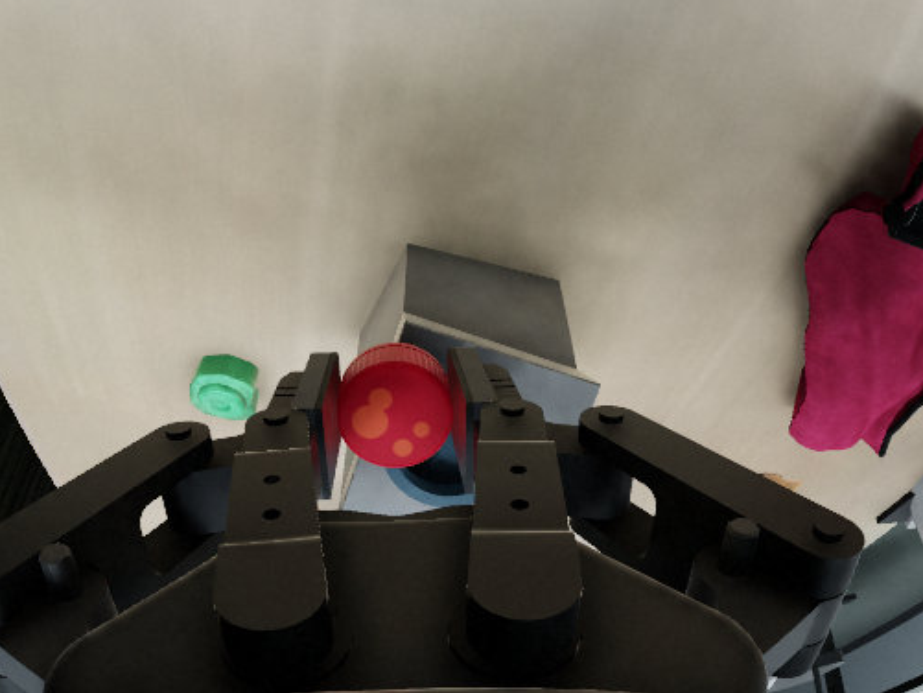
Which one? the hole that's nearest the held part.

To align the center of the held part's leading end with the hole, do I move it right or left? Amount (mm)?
right, 12.5 mm
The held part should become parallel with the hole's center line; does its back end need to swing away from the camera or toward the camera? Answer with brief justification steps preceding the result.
Leading end at (394, 394)
10 mm back along its center line: (395, 409)
If it were straight, that would be at (395, 403)
The difference has a component of 5.7 px away from the camera
At about 3.86 px/mm, that's 5.7 / 3.86 = 1.5 mm
Its back end leans asin(1.5 / 10) = 9° that way, so its leading end points toward the camera
Answer: toward
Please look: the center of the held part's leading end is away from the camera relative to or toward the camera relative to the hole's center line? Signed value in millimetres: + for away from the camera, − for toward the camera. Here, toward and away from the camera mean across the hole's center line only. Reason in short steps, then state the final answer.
Leading end at (394, 394), hole at (451, 442)
Gap along the axis ≈ 4.9 mm
Pushed straight in, it lands at (394, 390)
Its miss has a component of 62.3 px toward the camera
Scale that way ≈ 3.47 px/mm
Offset = 62.3 / 3.47 = 18.0 mm
Answer: -18.0
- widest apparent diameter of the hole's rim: 116 px
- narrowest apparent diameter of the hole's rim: 108 px
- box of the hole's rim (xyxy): [393, 386, 508, 495]
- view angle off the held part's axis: 22 degrees
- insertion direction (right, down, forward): [-0.03, -0.06, 1.00]
